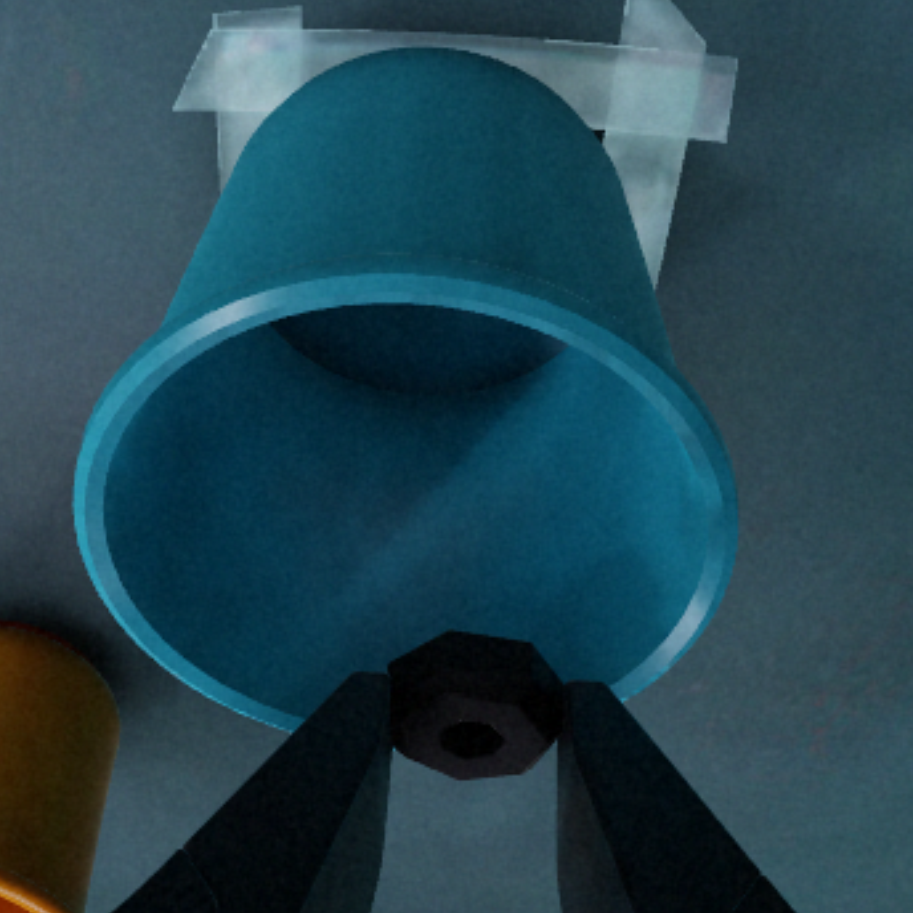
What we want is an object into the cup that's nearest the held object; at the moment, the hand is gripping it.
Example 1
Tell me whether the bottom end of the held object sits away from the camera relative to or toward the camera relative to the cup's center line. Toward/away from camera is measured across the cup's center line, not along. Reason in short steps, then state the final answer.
Leading end at (476, 685), cup at (402, 563)
Gap along the axis ≈ 8.4 mm
Pushed straight in, it lands at (477, 623)
Its miss has a component of 55.8 px away from the camera
Scale that way ≈ 6.49 px/mm
Offset = 55.8 / 6.49 = 8.6 mm
Final answer: Away
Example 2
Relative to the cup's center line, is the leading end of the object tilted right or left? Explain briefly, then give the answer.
Leading end at (476, 685)
10 mm back along its center line: (469, 766)
If it were straight, that would be at (474, 766)
The difference has a component of 4.2 px left
At about 10.31 px/mm, that's 4.2 / 10.31 = 0.4 mm
Its rear end leans asin(0.4 / 10) = 2° that way, so its leading end points right
Final answer: Right
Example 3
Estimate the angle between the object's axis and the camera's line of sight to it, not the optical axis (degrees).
52 deg
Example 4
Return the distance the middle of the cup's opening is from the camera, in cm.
12.3 cm
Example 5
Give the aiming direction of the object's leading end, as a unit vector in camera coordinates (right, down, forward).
[0.12, -0.75, 0.66]
